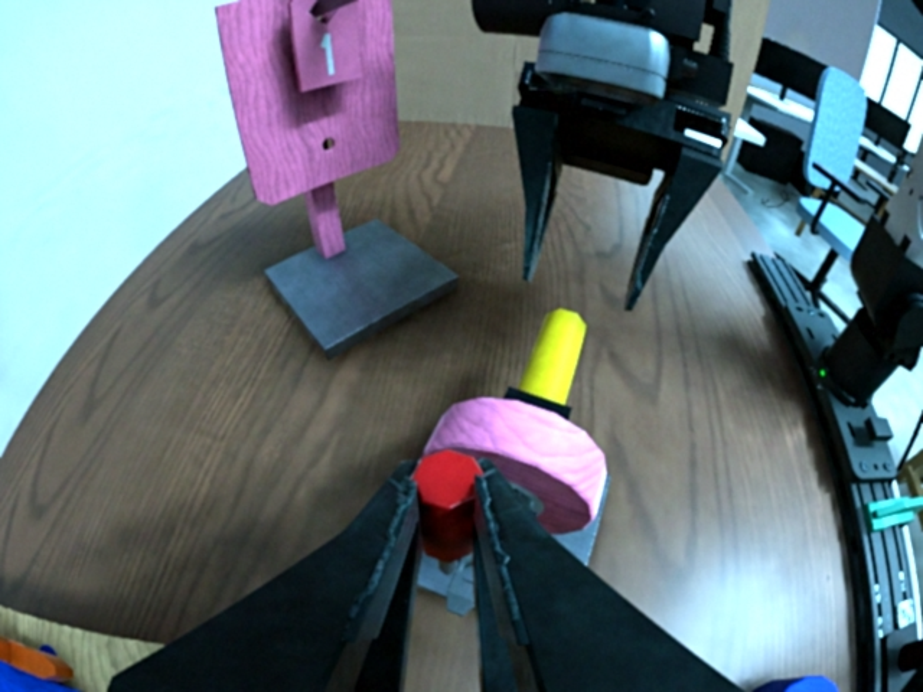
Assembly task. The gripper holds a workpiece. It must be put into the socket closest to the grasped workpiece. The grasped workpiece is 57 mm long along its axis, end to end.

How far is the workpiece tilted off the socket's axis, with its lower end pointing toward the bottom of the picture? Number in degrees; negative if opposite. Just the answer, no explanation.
10.8

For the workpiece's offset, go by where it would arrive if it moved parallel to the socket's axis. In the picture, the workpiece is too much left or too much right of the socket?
Too much left

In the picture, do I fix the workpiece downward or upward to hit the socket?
Fix it upward in the picture.
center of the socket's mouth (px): (473, 570)
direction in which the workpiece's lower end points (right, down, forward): [-0.03, 0.79, 0.61]

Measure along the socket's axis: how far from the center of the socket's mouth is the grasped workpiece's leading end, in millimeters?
Can't tell exactly from nearly end-on: roughly 0 to 14 mm. A side view would help.
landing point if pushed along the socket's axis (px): (447, 575)
